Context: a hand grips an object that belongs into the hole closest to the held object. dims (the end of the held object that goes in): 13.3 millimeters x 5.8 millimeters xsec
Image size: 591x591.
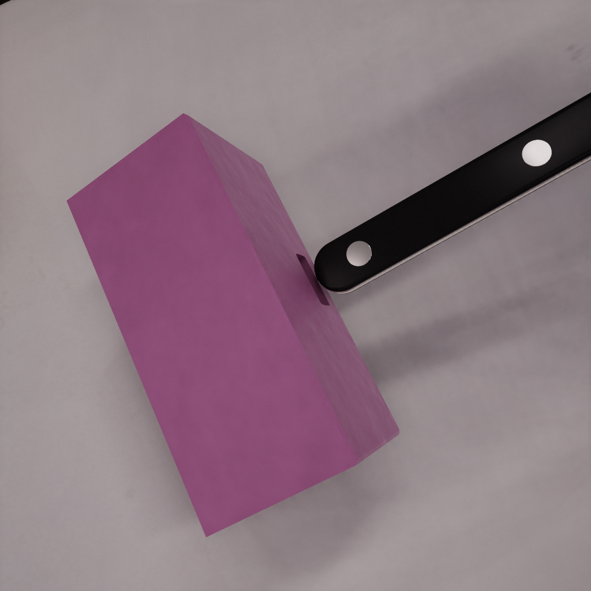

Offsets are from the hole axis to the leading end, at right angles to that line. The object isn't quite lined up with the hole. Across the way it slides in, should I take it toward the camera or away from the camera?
toward
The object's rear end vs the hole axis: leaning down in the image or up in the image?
down
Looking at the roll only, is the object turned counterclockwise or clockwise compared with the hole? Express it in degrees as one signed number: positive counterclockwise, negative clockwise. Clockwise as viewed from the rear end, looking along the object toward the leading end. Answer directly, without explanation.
-2
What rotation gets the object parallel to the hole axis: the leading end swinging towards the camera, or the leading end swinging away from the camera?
away
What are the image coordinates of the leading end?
[318, 279]
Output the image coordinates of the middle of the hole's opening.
[312, 279]
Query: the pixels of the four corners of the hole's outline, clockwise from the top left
[294, 252], [305, 256], [330, 306], [321, 304]
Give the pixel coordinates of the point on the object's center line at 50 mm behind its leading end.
[501, 177]
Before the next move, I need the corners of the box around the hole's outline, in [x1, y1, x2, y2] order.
[294, 252, 330, 306]
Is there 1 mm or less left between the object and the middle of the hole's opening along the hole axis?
yes
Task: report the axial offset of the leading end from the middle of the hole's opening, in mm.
0.8 mm
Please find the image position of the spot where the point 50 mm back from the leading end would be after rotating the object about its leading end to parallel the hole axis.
[500, 171]
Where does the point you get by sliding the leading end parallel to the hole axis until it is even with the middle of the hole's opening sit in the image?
[315, 281]
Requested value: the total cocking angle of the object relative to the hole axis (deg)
4 deg
